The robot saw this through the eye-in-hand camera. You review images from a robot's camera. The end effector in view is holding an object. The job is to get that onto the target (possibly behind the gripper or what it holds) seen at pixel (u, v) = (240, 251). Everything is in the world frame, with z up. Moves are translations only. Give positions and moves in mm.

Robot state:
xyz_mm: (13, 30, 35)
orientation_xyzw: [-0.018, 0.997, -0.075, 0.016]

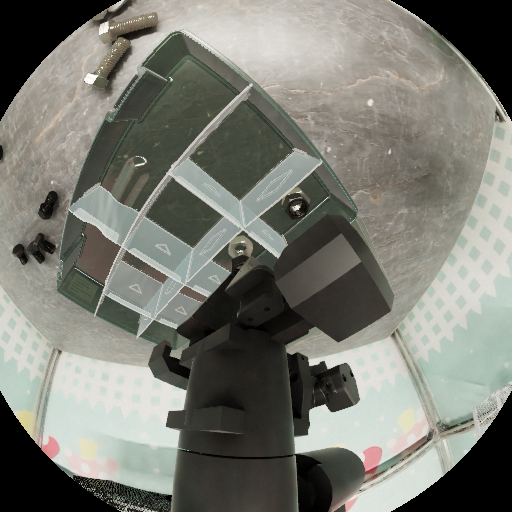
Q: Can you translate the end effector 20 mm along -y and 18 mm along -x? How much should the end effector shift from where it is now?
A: (-18, -20, 0)
